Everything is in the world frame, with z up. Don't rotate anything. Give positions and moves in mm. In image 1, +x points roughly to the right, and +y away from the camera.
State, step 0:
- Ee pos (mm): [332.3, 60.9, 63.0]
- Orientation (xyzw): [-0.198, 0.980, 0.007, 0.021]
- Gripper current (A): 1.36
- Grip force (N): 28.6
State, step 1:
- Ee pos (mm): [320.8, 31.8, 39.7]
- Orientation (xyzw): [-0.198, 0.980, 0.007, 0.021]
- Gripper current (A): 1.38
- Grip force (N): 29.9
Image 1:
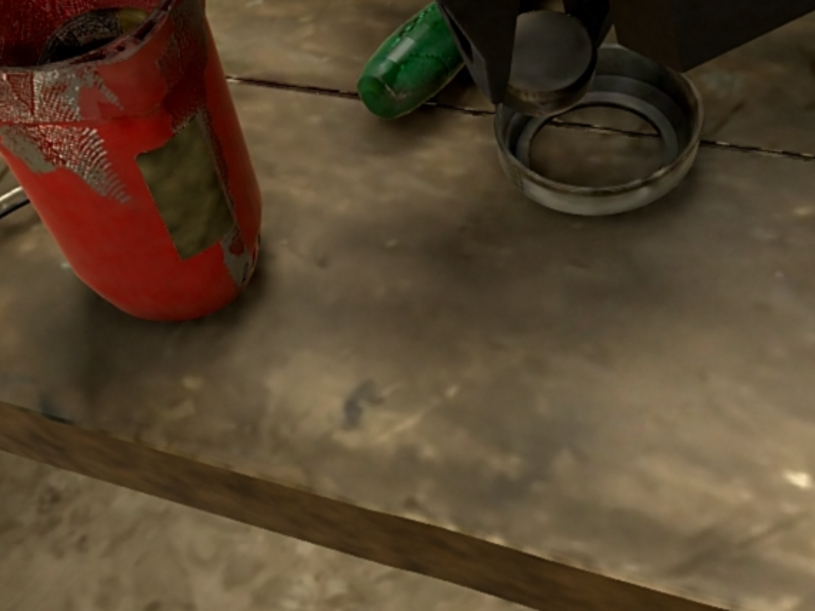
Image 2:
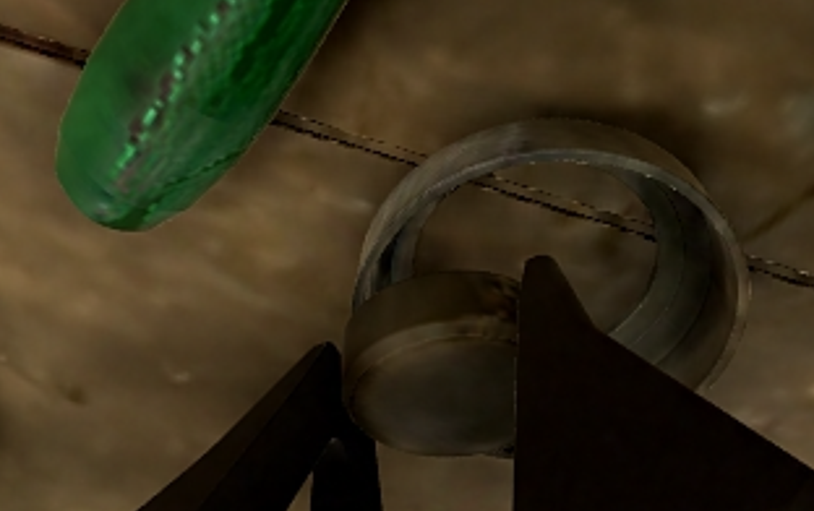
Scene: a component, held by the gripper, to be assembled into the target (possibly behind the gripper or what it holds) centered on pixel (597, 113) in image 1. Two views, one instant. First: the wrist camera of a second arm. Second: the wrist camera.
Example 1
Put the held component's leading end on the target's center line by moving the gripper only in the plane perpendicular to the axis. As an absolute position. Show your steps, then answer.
Now at [320.8, 31.8, 39.7]
Move by [16.3, -7.3, 0.0]
x: 320.8 + 16.3 = 337.1
y: 31.8 - 7.3 = 24.5
z: 39.7 + 0.0 = 39.7
So: [337.1, 24.5, 39.7]
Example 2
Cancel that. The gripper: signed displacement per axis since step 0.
[-11.5, -29.1, -23.3]
